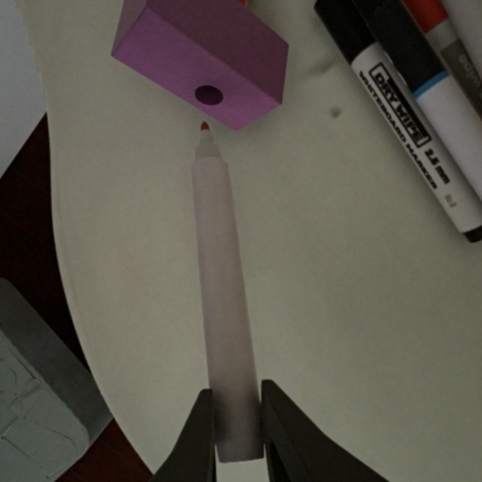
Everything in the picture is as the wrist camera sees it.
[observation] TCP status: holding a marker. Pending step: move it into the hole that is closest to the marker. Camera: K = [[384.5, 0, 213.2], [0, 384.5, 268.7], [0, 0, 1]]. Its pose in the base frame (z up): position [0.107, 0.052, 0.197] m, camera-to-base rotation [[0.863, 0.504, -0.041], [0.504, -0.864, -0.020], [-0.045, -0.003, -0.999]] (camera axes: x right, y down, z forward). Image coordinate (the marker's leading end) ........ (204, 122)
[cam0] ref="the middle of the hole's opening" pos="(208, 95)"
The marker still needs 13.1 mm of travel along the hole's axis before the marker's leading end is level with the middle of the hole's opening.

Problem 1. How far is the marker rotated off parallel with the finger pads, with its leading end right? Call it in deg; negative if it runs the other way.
-2.5
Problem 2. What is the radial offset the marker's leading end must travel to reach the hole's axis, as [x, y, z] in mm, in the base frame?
[0.1, -0.2, -0.7]
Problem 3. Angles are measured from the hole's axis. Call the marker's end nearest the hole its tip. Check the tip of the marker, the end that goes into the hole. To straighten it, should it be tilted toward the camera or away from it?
Toward the camera
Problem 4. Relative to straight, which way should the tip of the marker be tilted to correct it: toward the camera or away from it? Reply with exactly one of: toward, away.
toward
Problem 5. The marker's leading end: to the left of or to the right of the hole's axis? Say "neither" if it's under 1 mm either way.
neither
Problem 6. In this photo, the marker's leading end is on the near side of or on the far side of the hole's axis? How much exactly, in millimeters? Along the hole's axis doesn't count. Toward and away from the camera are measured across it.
0.7 mm to the near side
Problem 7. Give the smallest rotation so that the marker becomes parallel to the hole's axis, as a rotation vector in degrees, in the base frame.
[10, 1, -13]
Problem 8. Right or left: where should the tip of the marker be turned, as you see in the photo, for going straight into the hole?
right
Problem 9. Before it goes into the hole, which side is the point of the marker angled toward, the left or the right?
It's angled toward the left.
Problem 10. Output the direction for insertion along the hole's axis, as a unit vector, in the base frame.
[-0.37, 0.90, -0.24]
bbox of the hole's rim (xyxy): [194, 85, 223, 105]
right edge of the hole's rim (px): (223, 98)
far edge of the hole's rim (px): (207, 105)
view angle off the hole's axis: 52.6 deg
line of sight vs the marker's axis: 45.9 deg
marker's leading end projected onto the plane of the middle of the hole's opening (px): (208, 94)
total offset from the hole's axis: 0.7 mm
